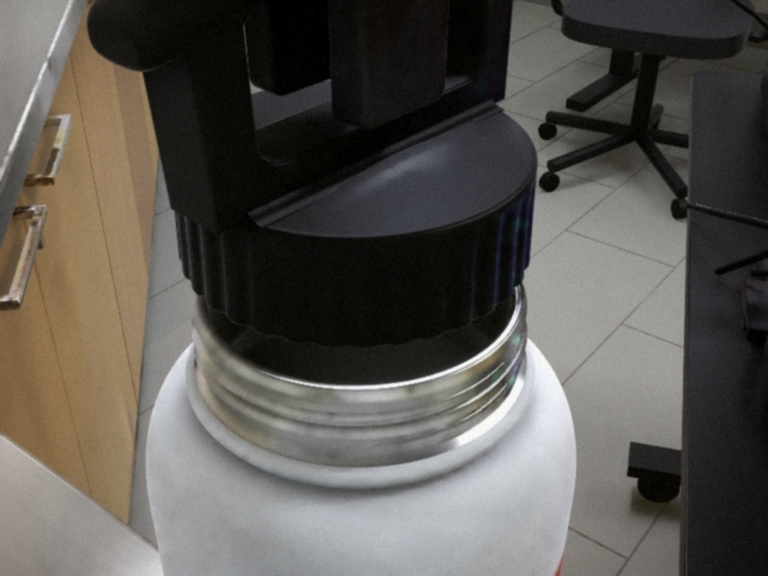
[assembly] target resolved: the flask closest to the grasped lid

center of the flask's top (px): (360, 286)
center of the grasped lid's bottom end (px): (355, 245)
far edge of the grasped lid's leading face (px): (354, 165)
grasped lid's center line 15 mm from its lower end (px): (355, 178)
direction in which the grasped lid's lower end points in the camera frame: [-0.02, 0.82, 0.57]
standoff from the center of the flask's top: 2.0 mm
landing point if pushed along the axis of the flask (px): (355, 253)
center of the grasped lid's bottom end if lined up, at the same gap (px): (360, 277)
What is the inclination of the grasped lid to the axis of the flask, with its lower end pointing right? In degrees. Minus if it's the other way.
-1
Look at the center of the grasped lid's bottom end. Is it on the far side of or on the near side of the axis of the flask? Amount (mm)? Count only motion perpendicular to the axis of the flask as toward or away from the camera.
12.0 mm to the far side
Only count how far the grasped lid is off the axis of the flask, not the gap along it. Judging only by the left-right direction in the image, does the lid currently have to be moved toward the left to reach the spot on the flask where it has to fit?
No
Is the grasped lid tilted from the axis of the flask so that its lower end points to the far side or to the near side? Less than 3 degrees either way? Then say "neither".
neither
